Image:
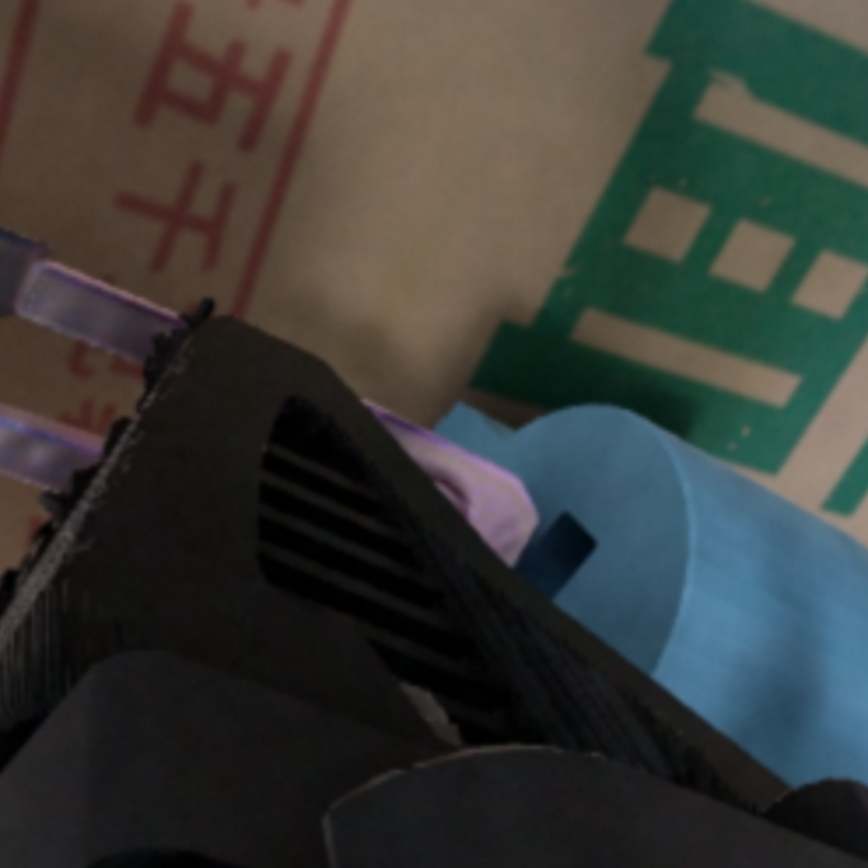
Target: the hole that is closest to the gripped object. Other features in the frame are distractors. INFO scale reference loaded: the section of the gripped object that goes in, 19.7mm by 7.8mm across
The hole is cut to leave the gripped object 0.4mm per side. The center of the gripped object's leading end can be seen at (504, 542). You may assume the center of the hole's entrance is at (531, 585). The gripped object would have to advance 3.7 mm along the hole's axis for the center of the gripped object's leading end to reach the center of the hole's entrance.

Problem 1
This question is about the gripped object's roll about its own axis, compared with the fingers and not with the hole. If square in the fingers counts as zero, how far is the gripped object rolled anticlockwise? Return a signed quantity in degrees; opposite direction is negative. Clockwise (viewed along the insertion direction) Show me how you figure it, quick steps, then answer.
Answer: Across its leading end, its midline runs from (479, 584) to (528, 499)
Square in the fingers, that would run from (472, 573) to (536, 509)
So it's rolled about 20° anticlockwise
Final answer: +20
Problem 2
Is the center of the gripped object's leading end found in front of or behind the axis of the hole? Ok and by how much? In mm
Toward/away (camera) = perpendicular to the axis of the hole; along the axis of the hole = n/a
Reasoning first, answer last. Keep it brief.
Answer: Leading end at (504, 542), hole at (531, 585)
Gap along the axis ≈ 3.7 mm
Pushed straight in, it lands at (526, 552)
Its miss has a component of 18.6 px away from the viewer
Scale that way ≈ 5.21 px/mm
Offset = 18.6 / 5.21 = 3.6 mm
Final answer: 3.6 mm behind
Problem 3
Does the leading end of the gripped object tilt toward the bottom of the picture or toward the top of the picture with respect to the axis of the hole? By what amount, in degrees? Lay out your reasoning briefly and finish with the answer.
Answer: Leading end at (504, 542)
50 mm back along its center line: (159, 415)
If it were straight, that would be at (158, 377)
The difference has a component of 33.9 px toward the bottom of the picture
At about 9.5 px/mm, that's 33.9 / 9.5 = 3.6 mm
Its tail end leans asin(3.6 / 50) = 4° that way, so its leading end points toward the top of the picture
Final answer: 4° up
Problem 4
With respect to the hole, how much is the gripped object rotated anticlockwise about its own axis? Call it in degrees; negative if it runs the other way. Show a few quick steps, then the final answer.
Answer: Across its leading end, its midline runs from (479, 584) to (528, 499)
Matched to the hole, that would run from (475, 578) to (533, 504)
So it's rolled about 11° anticlockwise
Final answer: +11
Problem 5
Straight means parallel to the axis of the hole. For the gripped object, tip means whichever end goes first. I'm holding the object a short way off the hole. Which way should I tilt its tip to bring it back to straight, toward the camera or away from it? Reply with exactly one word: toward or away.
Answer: toward
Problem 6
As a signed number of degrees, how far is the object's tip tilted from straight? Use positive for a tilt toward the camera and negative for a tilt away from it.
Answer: -5°
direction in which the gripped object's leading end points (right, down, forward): [0.81, 0.33, 0.49]
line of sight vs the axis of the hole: 51°
